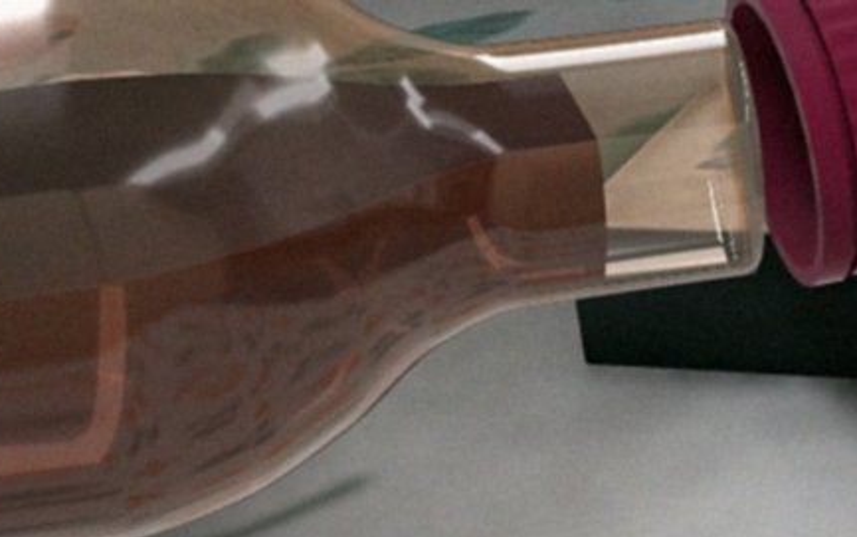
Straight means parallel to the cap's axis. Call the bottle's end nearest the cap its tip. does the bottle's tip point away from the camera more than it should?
no
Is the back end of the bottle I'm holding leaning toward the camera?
No.
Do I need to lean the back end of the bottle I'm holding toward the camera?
Yes.
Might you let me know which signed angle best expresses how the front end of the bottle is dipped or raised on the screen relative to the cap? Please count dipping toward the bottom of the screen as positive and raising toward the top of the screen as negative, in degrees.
+7°
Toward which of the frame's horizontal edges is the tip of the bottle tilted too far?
Toward the bottom edge
